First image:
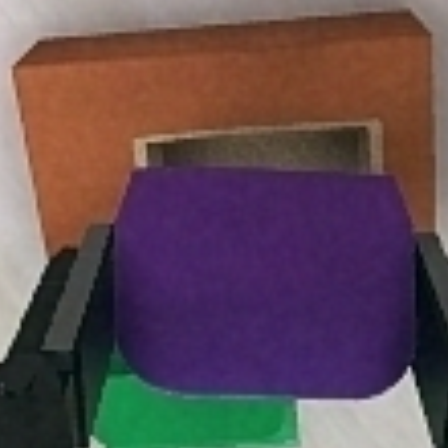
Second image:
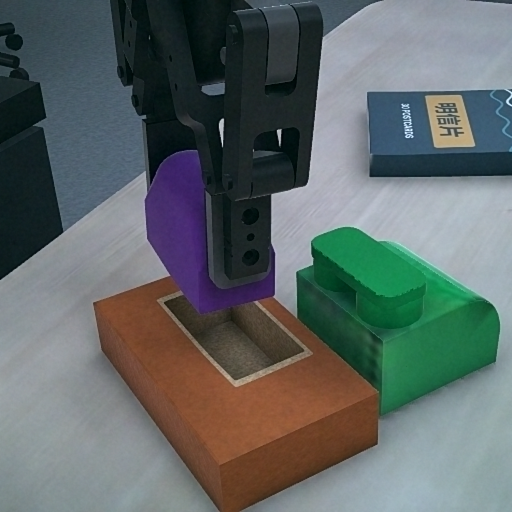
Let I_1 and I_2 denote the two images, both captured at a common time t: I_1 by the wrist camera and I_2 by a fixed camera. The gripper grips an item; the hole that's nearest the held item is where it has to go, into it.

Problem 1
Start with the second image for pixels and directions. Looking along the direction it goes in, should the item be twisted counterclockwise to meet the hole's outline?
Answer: Yes.
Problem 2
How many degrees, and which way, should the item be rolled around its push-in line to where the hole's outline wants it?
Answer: 6° counterclockwise.
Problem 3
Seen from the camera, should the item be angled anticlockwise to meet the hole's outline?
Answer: Yes
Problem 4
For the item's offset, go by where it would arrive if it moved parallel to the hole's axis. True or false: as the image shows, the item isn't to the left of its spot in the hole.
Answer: False
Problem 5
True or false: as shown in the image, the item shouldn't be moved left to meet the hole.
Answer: True
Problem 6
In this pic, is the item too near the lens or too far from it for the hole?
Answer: Too near
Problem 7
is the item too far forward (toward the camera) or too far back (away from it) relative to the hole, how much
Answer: too far forward, 3.1 mm
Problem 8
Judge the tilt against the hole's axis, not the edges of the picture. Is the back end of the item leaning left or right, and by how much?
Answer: Right, 4°
